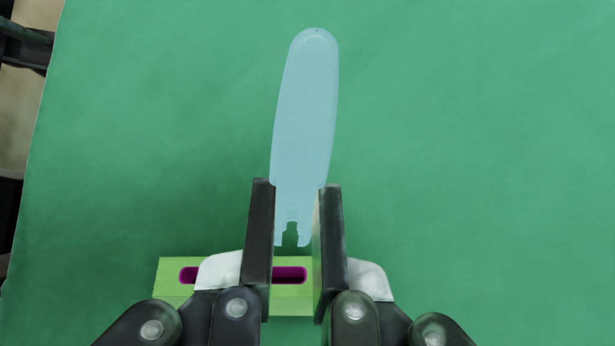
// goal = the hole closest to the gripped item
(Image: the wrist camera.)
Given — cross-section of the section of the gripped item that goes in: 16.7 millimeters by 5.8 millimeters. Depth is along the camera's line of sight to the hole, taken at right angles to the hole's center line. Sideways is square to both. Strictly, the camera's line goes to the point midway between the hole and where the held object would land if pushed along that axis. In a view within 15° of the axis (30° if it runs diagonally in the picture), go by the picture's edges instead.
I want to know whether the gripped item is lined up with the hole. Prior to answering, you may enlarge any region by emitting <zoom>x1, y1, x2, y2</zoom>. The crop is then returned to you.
<zoom>180, 150, 350, 320</zoom>
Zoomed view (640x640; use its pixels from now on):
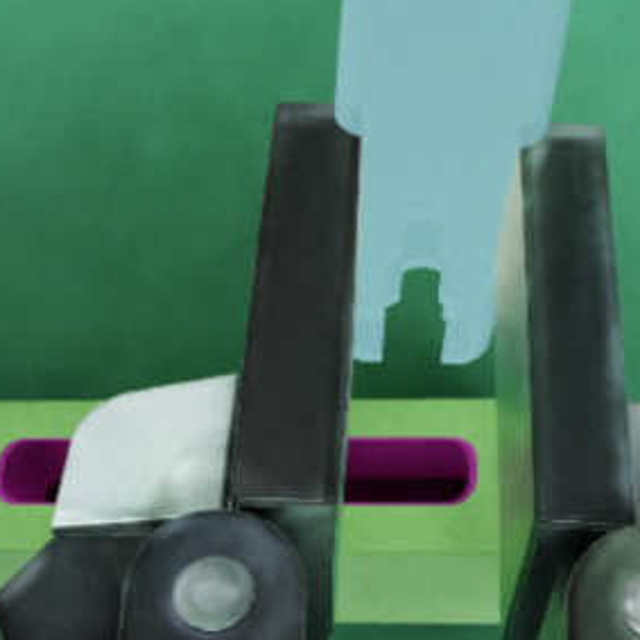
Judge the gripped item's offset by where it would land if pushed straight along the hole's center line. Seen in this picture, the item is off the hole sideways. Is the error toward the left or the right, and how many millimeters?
Toward the right, 8 mm
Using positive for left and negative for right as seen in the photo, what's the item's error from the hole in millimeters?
-8 mm
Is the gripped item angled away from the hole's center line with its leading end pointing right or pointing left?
Left
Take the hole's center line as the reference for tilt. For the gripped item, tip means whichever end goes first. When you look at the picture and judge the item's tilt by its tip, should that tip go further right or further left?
The tip should go further right.
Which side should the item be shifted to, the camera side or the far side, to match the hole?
The camera side, 6 mm.
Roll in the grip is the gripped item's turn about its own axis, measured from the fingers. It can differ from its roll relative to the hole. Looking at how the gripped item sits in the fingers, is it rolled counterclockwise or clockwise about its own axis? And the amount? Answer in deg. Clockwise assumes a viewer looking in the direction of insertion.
Counterclockwise, 1°
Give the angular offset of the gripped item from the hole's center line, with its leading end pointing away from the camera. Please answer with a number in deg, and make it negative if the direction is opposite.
6
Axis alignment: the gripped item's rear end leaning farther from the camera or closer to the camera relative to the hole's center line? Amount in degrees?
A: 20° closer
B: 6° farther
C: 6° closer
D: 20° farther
C
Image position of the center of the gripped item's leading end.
(412,336)
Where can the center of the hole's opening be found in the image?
(390,471)
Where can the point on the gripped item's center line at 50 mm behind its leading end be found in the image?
(439,129)
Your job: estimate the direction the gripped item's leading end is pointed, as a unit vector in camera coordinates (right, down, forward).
[-0.08, 0.47, 0.88]
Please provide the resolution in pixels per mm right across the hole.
8.8
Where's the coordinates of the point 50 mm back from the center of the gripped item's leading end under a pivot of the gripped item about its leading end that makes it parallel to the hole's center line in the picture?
(328,114)
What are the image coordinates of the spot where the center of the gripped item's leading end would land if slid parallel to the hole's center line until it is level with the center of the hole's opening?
(435,397)
